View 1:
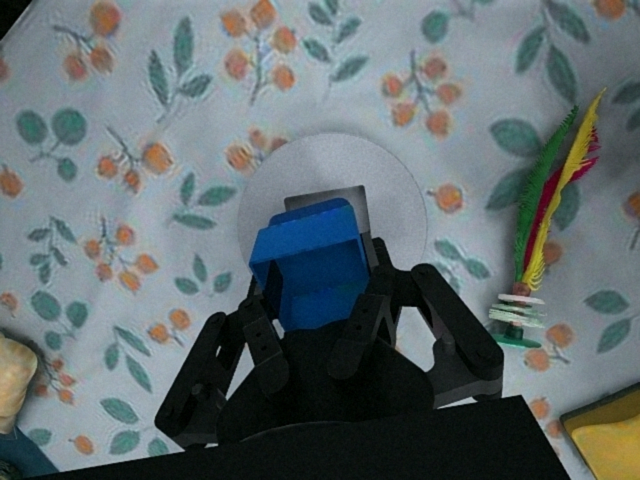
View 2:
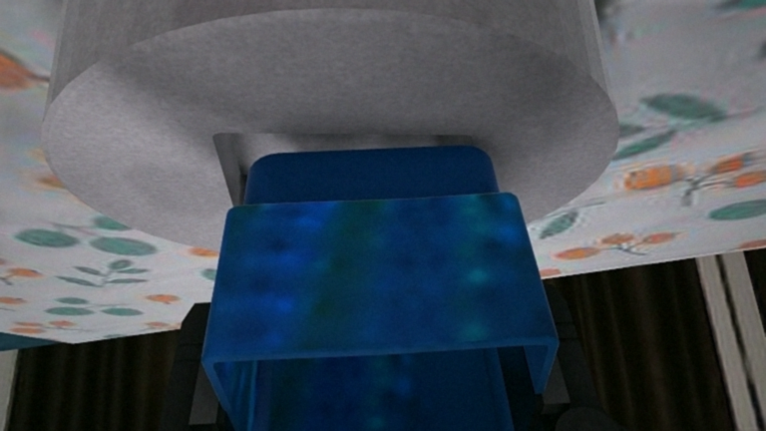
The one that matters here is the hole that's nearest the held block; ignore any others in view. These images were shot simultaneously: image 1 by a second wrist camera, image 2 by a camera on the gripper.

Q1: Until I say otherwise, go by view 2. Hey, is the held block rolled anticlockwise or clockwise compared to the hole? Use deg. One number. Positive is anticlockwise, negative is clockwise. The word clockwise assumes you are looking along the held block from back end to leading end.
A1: 6

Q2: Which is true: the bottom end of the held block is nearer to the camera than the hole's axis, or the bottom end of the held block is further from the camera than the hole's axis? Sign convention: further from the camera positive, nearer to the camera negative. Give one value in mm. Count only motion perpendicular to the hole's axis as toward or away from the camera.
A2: -2.8

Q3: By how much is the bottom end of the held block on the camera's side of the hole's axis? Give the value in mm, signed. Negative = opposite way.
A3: 2.8

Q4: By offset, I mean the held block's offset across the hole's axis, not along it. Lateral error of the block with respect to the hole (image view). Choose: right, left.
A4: Right

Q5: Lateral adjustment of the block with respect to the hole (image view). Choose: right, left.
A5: Left

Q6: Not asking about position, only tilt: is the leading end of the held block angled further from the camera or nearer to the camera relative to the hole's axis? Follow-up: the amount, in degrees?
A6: further, 23 deg

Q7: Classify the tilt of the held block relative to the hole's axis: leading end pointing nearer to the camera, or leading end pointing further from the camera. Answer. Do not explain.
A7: further

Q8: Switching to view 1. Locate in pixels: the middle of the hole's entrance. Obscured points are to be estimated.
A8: (329, 231)

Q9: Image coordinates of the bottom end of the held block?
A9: (318, 241)

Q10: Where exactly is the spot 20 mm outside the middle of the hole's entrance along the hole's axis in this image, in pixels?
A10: (327, 236)

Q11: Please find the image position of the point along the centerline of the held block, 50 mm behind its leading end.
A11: (319, 287)

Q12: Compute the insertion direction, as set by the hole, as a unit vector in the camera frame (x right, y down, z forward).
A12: [0.09, -0.18, 0.98]

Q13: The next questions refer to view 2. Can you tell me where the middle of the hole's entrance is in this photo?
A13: (340, 186)

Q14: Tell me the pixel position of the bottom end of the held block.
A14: (373, 232)

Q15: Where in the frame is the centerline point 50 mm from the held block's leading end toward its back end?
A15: (382, 412)

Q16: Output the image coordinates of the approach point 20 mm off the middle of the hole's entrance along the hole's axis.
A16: (342, 256)

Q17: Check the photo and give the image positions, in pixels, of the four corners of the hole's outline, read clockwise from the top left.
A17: (210, 132), (477, 135), (429, 224), (239, 225)

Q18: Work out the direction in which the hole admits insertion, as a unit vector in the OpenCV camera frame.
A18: [-0.05, -0.94, 0.35]

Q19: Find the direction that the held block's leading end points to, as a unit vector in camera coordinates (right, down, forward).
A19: [-0.05, -0.73, 0.68]

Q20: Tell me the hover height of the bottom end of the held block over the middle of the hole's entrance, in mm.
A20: 14.6 mm

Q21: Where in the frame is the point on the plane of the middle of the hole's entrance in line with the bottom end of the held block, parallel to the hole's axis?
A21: (371, 181)

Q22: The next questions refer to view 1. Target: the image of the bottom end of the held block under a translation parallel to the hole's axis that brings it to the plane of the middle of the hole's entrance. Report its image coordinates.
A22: (320, 237)
